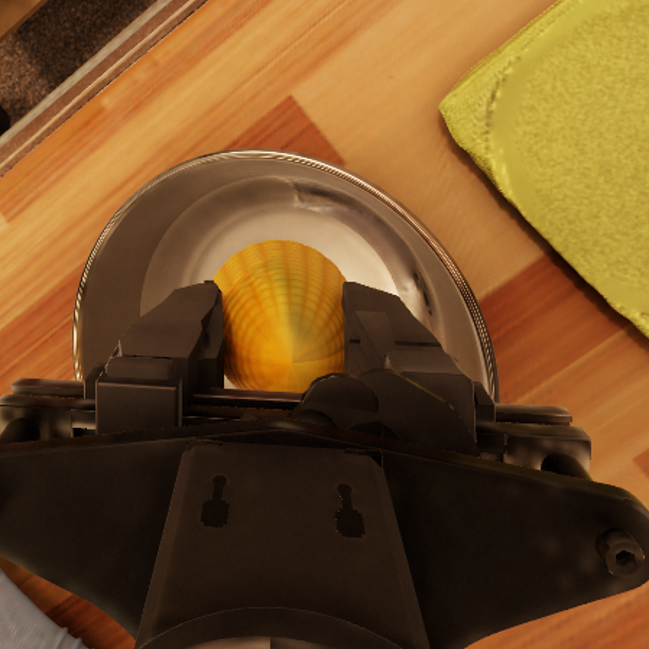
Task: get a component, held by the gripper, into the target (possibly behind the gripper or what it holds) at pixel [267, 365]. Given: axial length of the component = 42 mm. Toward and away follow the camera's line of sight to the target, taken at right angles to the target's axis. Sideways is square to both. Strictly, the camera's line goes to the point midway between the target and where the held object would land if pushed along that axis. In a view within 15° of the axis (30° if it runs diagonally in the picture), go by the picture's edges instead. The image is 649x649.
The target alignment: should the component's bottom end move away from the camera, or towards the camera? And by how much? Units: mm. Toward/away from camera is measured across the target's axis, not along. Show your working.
Leading end at (280, 319), target at (267, 365)
Gap along the axis ≈ 6.9 mm
Pushed straight in, it lands at (283, 311)
Its miss has a component of 54.4 px towards the camera
Scale that way ≈ 3.6 px/mm
Offset = 54.4 / 3.6 = 15.1 mm
Answer: 15.1 mm away

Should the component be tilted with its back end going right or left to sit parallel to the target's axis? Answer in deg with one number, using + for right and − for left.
-8

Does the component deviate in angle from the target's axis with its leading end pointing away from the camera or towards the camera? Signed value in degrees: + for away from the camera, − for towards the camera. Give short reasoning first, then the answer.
Leading end at (280, 319)
30 mm back along its center line: (286, 348)
If it were straight, that would be at (259, 358)
The difference has a component of 21.7 px towards the camera
At about 4.47 px/mm, that's 21.7 / 4.47 = 4.9 mm
Its back end leans asin(4.9 / 30) = 9° that way, so its leading end points away from the camera
Answer: 9

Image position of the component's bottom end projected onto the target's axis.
(262, 374)
